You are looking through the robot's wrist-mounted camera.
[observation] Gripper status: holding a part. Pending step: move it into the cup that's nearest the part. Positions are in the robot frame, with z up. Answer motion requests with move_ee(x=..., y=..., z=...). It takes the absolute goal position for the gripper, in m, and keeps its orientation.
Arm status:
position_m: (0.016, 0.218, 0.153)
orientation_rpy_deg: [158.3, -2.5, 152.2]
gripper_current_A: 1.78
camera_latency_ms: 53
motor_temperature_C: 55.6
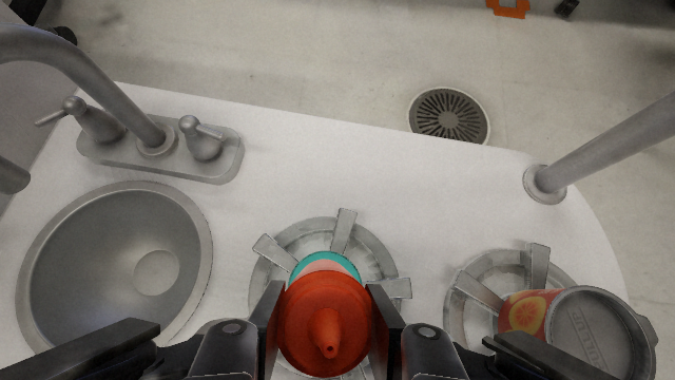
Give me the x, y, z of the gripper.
(0.016, 0.218, 0.153)
